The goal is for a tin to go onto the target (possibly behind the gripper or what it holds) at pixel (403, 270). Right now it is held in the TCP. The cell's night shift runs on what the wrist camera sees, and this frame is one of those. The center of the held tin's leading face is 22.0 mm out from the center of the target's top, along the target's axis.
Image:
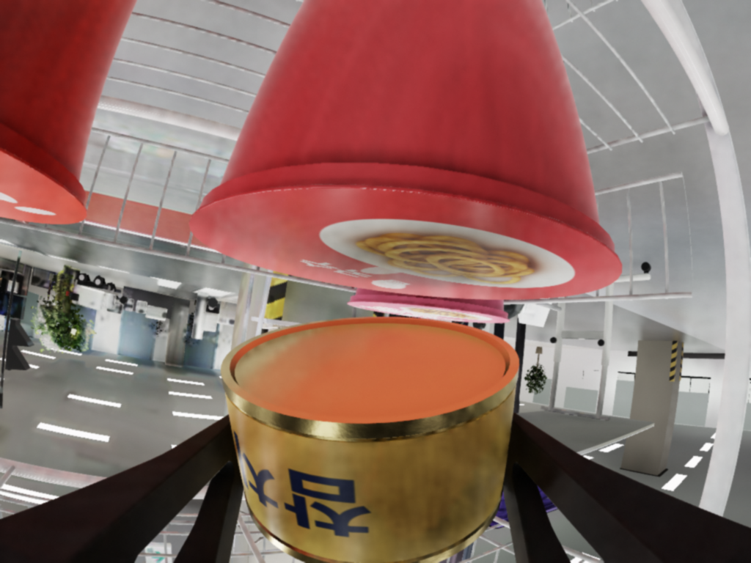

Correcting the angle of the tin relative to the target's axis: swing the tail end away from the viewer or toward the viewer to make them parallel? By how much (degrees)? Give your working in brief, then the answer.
If it were straight, the tin would be seen about 92° from end-on
It's seen about 109° from end-on
Its tail end leans 109 - 92 = 17° away from the viewer, so its leading end points toward the viewer
So: Toward, 17 deg
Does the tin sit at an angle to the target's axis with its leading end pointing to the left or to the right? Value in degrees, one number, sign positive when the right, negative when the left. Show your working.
Leading end at [369, 351]
30 mm back along its center line: [372, 450]
If it were straight, that would be at [355, 463]
The difference has a component of 15.1 px to the right
At about 3.71 px/mm, that's 15.1 / 3.71 = 4.1 mm
Its tail end leans asin(4.1 / 30) = 8° that way, so its leading end points to the left
So: -8
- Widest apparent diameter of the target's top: 438 px
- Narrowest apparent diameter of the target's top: 106 px
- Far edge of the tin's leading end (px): [372, 316]
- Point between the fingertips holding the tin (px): [373, 433]
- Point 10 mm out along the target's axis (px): [398, 308]
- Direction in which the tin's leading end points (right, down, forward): [-0.02, -0.99, -0.15]
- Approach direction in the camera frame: [0.12, -0.98, 0.15]
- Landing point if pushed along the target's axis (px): [380, 266]
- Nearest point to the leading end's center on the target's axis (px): [393, 354]
